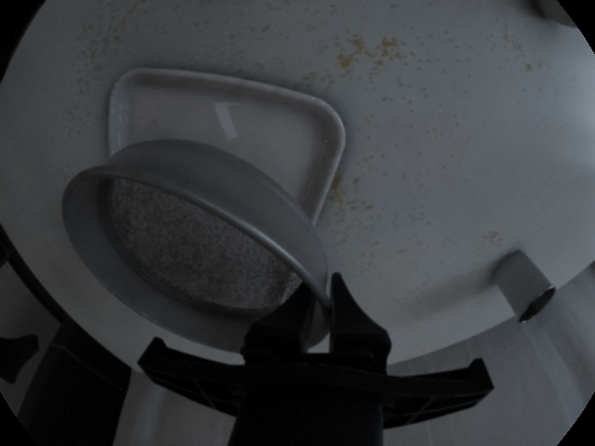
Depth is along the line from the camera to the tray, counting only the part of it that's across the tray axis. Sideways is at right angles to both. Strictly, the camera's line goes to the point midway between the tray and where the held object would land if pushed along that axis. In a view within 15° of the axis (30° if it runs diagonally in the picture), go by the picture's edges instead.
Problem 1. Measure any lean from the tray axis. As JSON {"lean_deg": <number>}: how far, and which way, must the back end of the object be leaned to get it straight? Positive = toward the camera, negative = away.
{"lean_deg": 12}

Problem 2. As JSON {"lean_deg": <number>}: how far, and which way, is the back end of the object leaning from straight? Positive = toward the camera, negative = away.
{"lean_deg": -12}

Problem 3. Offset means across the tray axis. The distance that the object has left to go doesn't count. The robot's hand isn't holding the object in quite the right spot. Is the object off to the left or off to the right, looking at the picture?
It's off to the right.

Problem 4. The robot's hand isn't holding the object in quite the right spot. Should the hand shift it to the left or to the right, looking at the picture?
It should shift it to the left.
